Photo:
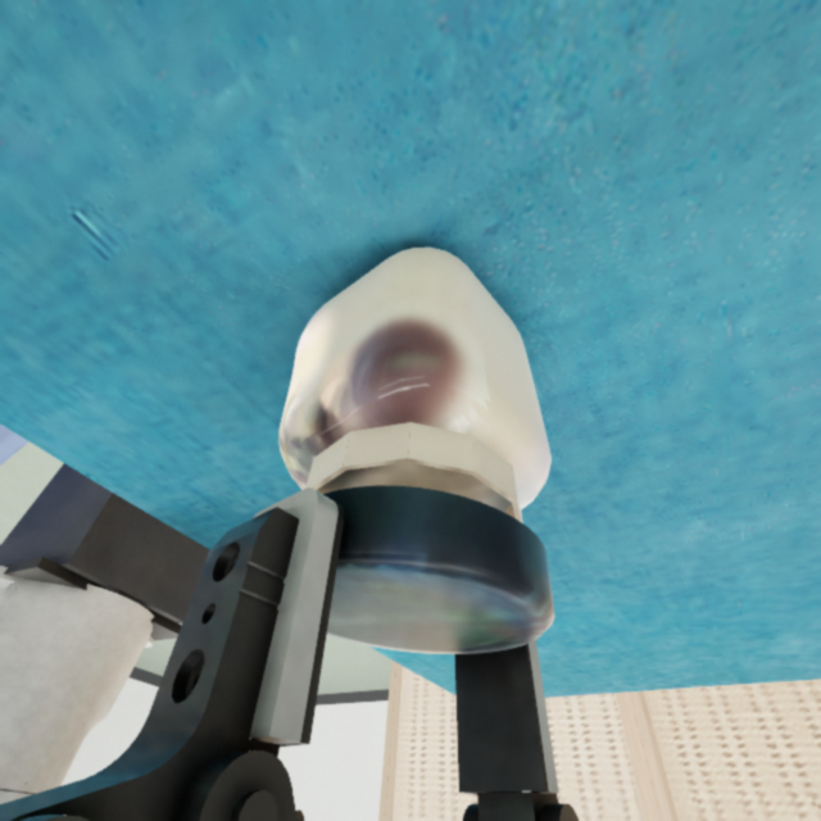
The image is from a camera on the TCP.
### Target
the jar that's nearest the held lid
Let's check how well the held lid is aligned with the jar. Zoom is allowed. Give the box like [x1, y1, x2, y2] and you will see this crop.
[170, 370, 560, 760]
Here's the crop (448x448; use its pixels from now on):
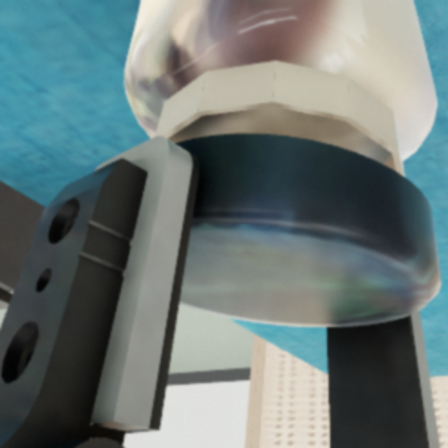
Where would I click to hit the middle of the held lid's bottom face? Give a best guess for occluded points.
(271, 216)
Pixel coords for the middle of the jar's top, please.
(276, 183)
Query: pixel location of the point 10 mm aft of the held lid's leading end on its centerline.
(266, 263)
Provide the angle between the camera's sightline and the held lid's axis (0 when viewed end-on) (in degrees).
67
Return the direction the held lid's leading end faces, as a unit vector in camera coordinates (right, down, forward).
[0.11, -0.75, 0.65]
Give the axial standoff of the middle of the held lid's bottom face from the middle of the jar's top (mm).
11
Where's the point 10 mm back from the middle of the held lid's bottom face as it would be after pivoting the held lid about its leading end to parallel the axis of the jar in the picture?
(268, 262)
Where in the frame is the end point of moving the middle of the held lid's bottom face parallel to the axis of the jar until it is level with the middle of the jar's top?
(274, 171)
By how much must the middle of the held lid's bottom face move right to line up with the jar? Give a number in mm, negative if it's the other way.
0
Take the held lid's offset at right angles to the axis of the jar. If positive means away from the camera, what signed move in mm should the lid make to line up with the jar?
+5 mm
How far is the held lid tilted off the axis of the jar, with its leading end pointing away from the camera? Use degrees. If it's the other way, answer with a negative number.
-4
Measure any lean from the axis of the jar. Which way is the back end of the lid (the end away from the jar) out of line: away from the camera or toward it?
Away from the camera
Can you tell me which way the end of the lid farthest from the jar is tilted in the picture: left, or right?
Left
